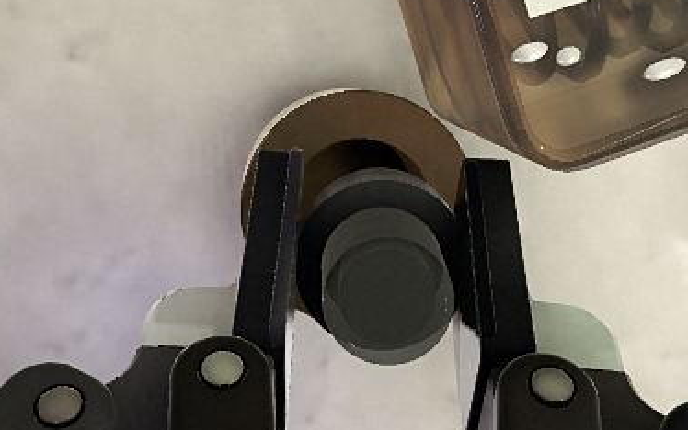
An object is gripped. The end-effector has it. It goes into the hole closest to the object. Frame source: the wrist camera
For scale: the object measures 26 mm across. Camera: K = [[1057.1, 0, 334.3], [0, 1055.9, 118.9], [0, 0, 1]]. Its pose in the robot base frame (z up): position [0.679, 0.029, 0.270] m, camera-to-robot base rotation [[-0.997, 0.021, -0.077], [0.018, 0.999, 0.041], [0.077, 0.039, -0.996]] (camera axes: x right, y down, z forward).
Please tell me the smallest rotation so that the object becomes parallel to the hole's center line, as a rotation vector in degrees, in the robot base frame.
[1, -5, 0]
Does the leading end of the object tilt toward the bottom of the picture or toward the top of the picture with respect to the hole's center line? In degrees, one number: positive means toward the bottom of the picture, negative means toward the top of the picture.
-1
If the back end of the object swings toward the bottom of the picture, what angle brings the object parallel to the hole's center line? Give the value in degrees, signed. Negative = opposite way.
-1
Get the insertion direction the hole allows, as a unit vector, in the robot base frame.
[0.00, 0.00, -1.00]
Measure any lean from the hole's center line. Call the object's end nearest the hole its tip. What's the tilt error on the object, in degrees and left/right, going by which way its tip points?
5° right
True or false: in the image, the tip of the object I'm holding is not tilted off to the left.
True
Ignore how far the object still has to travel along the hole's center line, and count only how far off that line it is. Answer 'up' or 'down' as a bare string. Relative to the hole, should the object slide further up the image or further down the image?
up
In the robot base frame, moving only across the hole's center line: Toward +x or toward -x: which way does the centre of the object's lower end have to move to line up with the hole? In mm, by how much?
+x, 0.6 mm
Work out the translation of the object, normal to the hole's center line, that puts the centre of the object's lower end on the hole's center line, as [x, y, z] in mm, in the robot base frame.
[0.6, -2.9, 0.0]
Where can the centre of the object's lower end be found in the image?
(378, 245)
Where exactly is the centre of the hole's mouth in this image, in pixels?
(360, 208)
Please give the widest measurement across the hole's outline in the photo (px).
144 px
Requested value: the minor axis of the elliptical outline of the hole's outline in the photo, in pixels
139 px
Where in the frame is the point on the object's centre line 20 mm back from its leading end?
(382, 270)
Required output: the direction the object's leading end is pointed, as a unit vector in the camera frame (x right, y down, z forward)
[0.01, -0.06, 1.00]
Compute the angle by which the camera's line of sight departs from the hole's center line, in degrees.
9°
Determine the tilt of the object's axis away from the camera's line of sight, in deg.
11°
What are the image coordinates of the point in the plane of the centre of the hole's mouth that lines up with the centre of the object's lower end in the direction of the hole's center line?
(363, 224)
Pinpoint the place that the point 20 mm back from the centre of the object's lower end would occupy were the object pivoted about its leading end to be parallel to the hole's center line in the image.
(395, 266)
